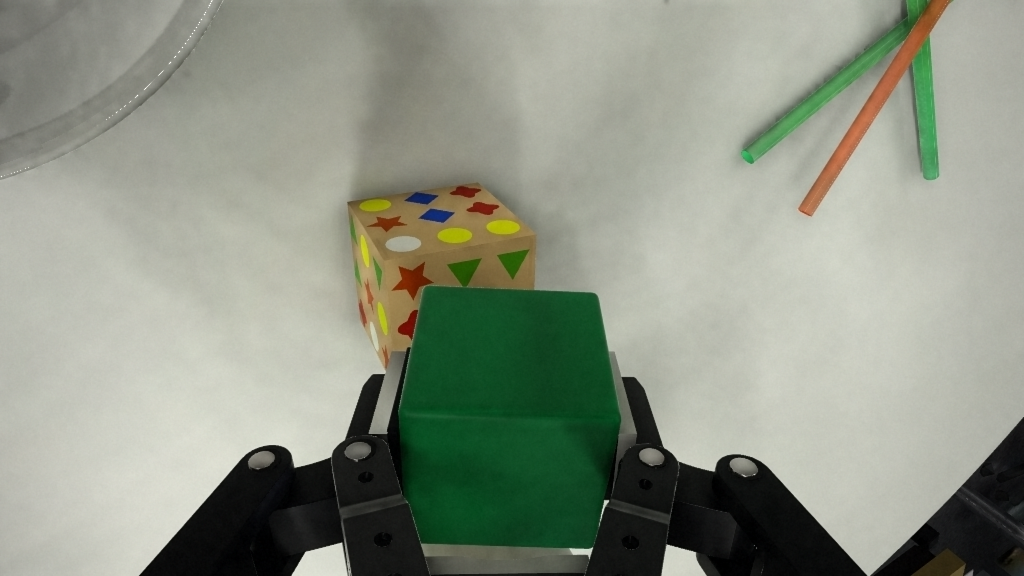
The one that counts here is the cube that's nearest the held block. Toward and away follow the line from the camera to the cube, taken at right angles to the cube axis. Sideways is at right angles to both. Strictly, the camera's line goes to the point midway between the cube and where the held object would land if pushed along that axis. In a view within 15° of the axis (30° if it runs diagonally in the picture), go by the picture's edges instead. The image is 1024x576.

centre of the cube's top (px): (466, 316)
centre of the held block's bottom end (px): (506, 353)
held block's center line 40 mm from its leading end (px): (505, 456)
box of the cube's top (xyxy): [383, 233, 538, 396]
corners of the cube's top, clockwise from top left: (383, 261), (538, 233), (533, 360), (395, 396)
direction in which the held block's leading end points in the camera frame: [0.00, -0.57, 0.82]
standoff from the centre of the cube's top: 32.6 mm
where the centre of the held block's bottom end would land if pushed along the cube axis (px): (467, 302)
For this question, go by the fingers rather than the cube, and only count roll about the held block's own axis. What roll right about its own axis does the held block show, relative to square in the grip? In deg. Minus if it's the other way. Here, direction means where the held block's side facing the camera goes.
1
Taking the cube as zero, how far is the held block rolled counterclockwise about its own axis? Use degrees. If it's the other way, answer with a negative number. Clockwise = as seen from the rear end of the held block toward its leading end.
-1
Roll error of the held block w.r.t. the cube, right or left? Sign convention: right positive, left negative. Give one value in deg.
1
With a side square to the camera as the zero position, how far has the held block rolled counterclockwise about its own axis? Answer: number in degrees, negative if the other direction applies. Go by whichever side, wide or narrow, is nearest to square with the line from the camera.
-2
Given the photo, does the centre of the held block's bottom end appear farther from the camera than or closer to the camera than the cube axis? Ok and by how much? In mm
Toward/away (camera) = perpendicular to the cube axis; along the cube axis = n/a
closer, 4.5 mm
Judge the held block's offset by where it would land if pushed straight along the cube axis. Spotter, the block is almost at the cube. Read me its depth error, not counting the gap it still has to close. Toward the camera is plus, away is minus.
+4.5 mm
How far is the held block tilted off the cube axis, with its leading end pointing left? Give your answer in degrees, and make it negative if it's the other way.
-24
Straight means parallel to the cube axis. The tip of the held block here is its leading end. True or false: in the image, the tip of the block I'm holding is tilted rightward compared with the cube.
True
